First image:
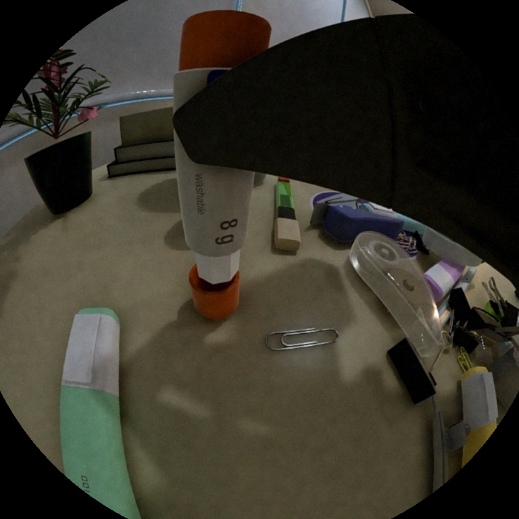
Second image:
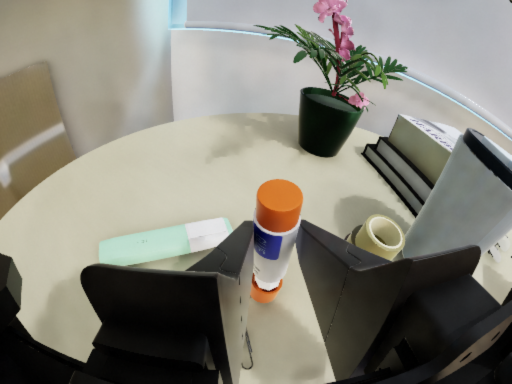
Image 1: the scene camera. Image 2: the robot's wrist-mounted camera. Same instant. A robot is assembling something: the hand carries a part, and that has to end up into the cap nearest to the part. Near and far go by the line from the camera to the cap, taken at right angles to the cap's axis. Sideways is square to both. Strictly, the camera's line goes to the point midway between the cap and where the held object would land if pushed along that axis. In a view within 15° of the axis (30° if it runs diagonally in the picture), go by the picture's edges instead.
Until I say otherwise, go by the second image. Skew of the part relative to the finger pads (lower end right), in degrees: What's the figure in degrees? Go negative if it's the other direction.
0
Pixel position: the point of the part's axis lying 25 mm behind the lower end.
(270, 260)
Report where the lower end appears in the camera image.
(267, 278)
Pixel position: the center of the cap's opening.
(267, 279)
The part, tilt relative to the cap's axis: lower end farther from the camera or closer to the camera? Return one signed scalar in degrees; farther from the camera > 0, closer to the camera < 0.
4
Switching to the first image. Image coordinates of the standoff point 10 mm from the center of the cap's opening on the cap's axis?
(212, 256)
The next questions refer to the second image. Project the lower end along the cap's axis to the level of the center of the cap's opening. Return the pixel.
(266, 282)
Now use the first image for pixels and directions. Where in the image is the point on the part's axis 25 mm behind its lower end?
(215, 213)
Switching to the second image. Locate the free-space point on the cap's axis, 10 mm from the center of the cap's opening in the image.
(269, 273)
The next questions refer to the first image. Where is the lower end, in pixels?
(217, 266)
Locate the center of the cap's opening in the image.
(214, 274)
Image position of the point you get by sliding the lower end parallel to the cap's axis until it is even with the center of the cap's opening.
(217, 276)
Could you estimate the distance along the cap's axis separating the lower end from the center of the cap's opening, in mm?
5.7
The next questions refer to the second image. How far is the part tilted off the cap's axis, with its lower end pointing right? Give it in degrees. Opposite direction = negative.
5
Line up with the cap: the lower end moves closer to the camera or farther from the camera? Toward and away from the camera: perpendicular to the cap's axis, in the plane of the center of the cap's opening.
farther
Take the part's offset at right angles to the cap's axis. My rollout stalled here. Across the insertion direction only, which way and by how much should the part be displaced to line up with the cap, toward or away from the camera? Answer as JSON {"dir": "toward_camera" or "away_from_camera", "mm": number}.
{"dir": "away_from_camera", "mm": 1.9}
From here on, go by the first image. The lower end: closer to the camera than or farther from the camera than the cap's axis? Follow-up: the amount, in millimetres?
1.1 mm closer
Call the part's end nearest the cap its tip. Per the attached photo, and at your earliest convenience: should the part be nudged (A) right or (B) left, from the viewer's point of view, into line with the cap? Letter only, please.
B
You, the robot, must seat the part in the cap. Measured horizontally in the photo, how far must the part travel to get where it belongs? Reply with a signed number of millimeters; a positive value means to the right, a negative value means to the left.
-1.5 mm
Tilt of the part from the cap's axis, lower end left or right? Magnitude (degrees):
0°
